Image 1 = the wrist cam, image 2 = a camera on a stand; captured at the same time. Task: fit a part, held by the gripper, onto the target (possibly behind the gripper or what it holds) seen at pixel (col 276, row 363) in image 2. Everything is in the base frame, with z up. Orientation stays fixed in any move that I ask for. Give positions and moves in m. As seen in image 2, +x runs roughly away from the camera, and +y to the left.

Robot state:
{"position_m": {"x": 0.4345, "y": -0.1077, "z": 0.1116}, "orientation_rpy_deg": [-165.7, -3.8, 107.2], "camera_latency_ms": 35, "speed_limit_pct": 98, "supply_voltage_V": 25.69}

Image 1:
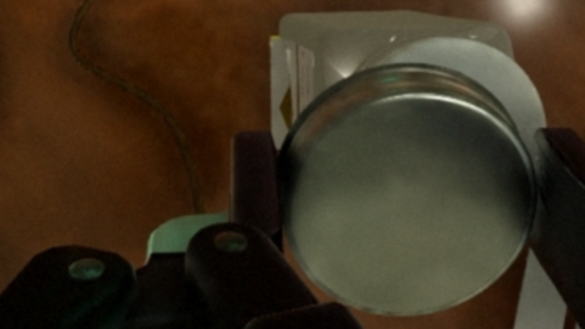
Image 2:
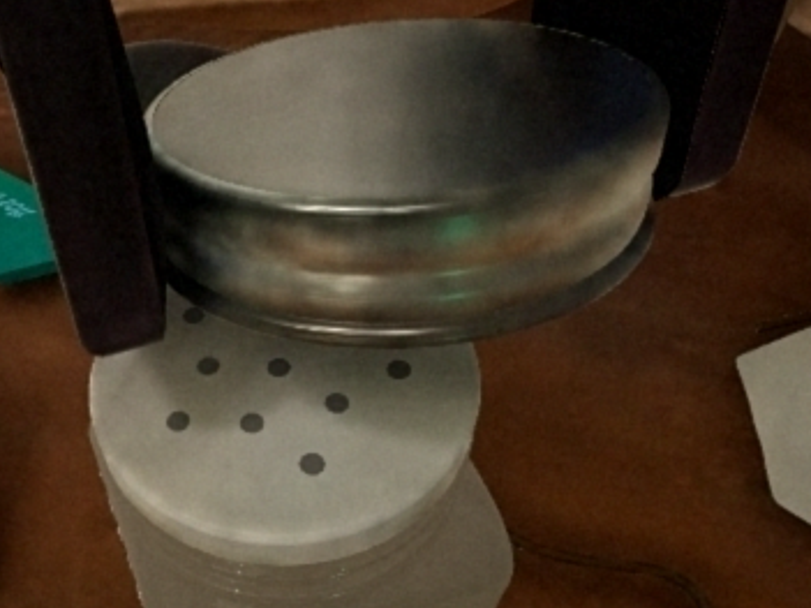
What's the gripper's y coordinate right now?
-0.1077
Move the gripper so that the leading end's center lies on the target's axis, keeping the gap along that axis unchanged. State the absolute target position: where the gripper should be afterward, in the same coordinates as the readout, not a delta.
{"x": 0.4262, "y": -0.0971, "z": 0.1116}
